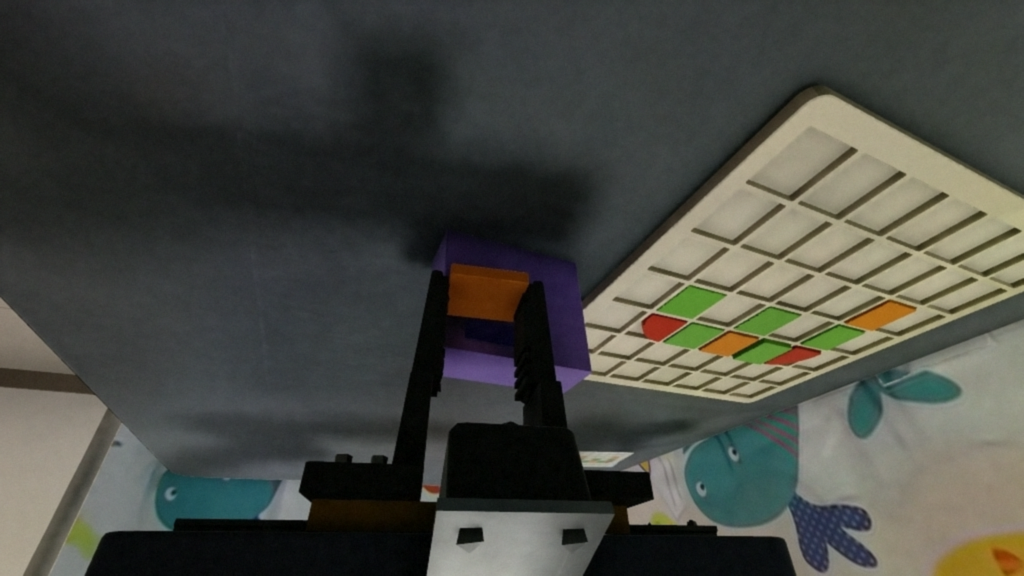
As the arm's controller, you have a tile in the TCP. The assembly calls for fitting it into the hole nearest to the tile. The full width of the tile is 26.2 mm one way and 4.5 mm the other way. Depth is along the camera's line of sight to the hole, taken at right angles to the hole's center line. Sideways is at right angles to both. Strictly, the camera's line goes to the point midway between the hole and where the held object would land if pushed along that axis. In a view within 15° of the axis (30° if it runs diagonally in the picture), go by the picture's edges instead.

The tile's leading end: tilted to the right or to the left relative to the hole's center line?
Right
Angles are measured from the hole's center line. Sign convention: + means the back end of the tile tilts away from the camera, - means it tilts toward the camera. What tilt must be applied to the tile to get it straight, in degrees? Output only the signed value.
+7
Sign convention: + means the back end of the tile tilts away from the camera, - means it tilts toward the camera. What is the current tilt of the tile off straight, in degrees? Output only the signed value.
-7
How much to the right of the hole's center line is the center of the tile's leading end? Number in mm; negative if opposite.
-12
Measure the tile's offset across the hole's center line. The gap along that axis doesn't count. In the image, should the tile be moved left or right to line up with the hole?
Right
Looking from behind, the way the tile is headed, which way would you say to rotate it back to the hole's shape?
Counterclockwise.
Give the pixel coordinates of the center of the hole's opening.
(501, 334)
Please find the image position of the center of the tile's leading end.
(479, 313)
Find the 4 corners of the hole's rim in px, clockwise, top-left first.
(465, 317), (535, 330), (537, 351), (464, 338)
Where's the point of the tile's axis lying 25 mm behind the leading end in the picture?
(490, 275)
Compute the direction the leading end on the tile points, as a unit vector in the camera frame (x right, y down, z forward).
[-0.20, 0.56, 0.80]
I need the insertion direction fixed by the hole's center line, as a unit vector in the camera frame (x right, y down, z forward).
[-0.40, 0.54, 0.74]
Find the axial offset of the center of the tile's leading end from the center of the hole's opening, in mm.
9 mm
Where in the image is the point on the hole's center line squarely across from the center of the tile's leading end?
(510, 324)
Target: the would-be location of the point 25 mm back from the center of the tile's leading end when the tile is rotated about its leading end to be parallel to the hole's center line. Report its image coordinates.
(505, 277)
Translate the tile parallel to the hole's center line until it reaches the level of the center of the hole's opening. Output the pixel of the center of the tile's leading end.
(472, 324)
